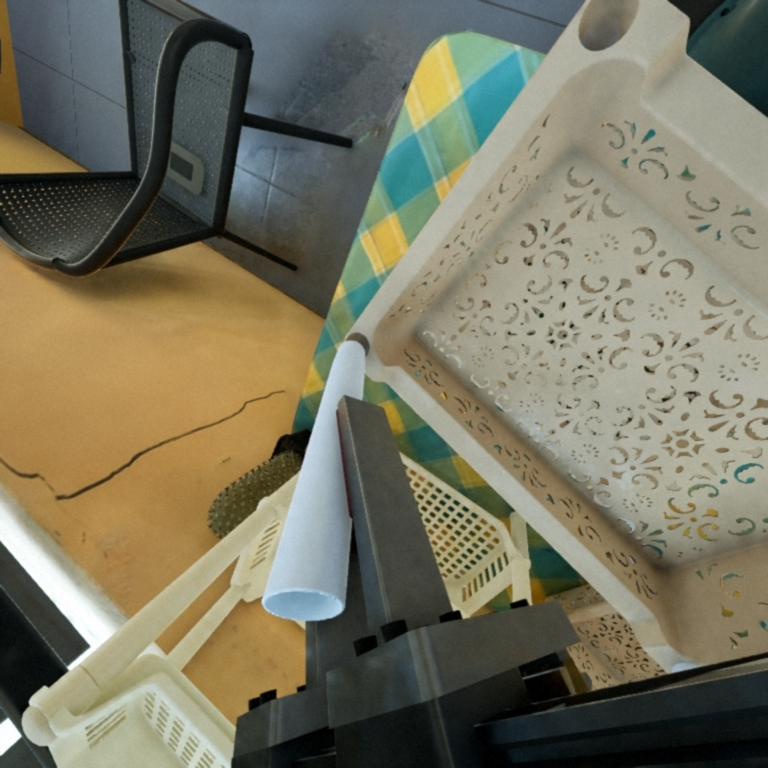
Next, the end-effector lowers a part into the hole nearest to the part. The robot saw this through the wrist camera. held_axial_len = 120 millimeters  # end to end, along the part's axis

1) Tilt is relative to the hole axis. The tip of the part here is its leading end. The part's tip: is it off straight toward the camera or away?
Away, by 16°.

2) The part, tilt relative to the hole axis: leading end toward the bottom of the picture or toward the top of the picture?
up

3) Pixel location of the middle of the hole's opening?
(357, 346)

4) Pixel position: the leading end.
(351, 352)

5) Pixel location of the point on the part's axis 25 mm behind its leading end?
(347, 375)

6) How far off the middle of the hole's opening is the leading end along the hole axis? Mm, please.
7.7 mm

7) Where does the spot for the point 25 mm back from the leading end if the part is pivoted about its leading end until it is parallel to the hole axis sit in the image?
(327, 362)

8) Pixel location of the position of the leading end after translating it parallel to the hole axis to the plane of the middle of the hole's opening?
(357, 349)
